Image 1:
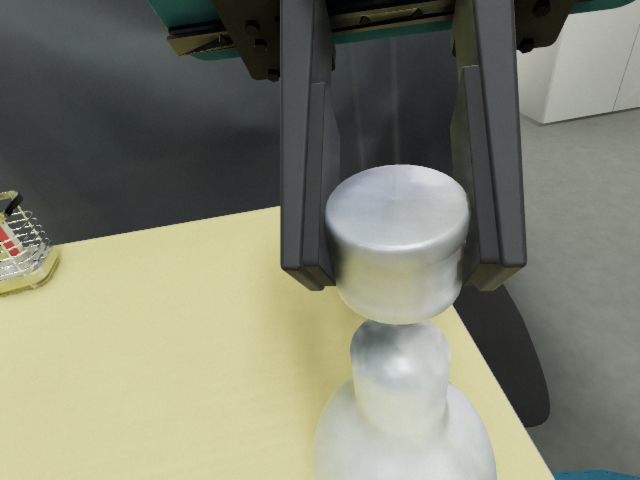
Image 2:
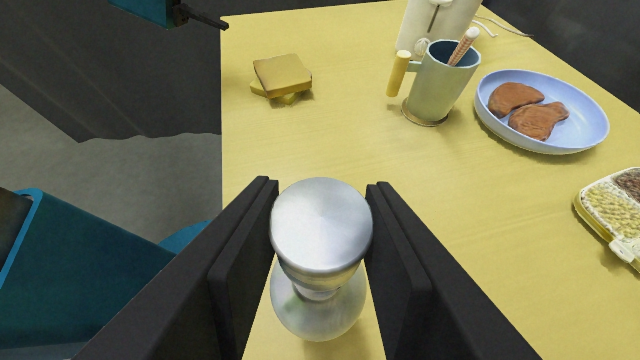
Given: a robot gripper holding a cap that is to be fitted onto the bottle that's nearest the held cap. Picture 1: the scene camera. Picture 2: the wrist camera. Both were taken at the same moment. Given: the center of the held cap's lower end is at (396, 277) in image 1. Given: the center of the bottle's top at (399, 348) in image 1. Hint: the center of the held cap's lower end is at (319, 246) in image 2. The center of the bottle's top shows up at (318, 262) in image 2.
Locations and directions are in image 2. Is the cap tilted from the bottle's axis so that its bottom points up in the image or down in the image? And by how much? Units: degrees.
Down, 5°

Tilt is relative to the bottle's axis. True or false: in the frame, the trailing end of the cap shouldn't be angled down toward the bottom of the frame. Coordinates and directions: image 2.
False
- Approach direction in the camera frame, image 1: [0.13, 0.80, 0.58]
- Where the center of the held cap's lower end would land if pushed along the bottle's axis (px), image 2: (319, 263)
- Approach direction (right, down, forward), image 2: [-0.01, 0.53, 0.85]
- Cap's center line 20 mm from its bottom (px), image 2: (321, 220)
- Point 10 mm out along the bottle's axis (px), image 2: (318, 257)
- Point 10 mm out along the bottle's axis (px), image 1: (398, 323)
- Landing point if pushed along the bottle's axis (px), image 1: (397, 347)
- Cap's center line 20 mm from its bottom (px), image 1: (394, 209)
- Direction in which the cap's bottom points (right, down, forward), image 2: [-0.02, 0.60, 0.80]
